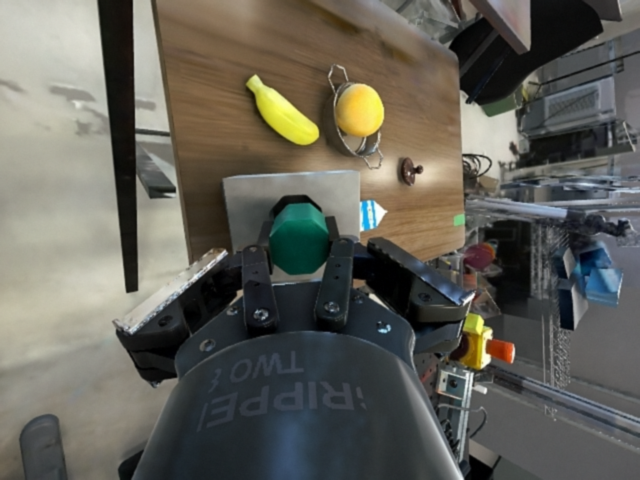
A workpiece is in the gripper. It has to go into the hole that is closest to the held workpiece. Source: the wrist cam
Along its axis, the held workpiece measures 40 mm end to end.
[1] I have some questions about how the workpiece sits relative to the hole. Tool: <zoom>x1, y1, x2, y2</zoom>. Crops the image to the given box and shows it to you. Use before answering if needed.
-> <zoom>250, 160, 350, 260</zoom>
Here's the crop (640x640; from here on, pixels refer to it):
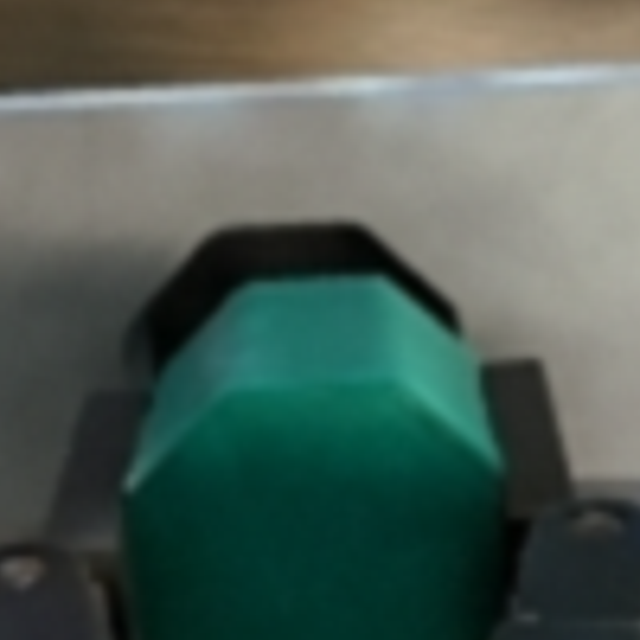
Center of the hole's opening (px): x=295, y=390
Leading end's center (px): x=322, y=429
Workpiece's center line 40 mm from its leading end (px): x=320, y=572
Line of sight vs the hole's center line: 13°
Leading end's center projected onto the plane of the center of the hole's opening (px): x=322, y=422
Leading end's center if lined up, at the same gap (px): x=294, y=397
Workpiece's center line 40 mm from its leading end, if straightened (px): x=311, y=529

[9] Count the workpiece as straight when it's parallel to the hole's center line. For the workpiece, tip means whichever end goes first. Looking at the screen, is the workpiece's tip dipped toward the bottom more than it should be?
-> No

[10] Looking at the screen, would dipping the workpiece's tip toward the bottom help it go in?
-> Yes

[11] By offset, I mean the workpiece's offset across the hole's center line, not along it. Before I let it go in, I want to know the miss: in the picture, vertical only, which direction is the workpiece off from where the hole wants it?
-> Down

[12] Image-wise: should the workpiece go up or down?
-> Up
